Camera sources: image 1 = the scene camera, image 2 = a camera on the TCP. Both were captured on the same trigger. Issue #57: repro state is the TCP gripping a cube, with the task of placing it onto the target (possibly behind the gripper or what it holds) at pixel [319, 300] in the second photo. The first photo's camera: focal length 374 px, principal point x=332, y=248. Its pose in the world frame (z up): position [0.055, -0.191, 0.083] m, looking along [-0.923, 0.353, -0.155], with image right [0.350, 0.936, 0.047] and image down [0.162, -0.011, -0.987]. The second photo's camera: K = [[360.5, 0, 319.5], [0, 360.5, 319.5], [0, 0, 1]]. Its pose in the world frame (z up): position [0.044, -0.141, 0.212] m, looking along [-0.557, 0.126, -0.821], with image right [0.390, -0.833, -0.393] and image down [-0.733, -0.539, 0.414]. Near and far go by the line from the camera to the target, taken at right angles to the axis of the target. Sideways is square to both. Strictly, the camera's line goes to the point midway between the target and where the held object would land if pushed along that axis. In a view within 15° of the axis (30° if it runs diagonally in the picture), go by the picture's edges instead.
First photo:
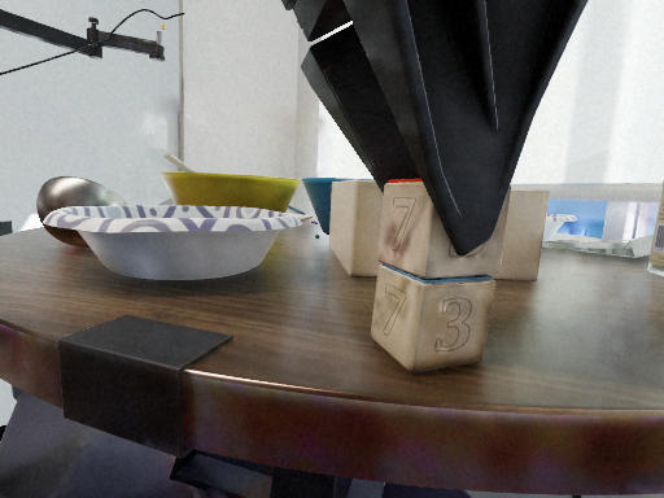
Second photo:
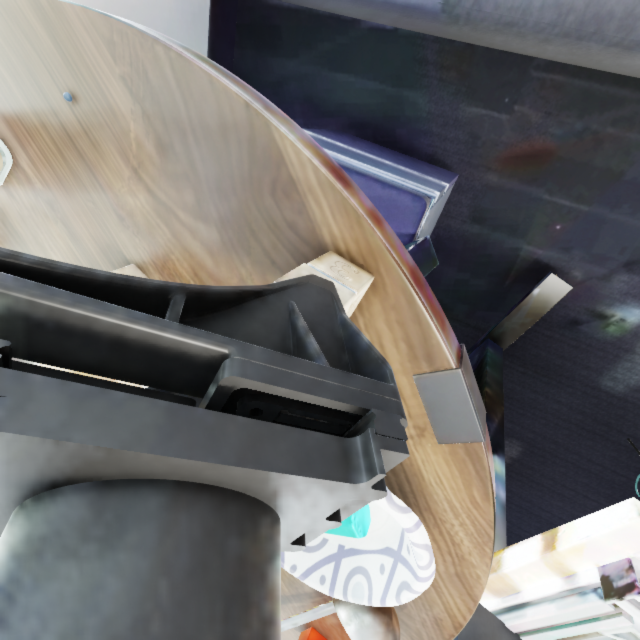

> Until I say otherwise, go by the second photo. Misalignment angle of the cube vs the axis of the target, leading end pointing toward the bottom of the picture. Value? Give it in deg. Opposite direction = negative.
-1
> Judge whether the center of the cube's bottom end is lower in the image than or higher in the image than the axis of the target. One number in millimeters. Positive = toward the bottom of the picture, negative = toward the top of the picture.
-0.3
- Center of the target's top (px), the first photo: x=434, y=269
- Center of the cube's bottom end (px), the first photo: x=435, y=267
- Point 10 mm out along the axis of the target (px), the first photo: x=436, y=240
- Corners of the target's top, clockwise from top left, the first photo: x=379, y=261, x=441, y=260, x=497, y=277, x=424, y=280
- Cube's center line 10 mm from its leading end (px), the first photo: x=437, y=238
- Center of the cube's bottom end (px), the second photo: x=319, y=300
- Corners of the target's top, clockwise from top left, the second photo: x=307, y=263, x=355, y=293, x=331, y=336, x=287, y=307
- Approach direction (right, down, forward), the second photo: [0.39, -0.41, 0.82]
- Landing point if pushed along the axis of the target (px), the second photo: x=319, y=300
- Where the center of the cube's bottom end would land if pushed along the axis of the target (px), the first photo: x=435, y=269
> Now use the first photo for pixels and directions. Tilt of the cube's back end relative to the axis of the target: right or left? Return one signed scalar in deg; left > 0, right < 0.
1
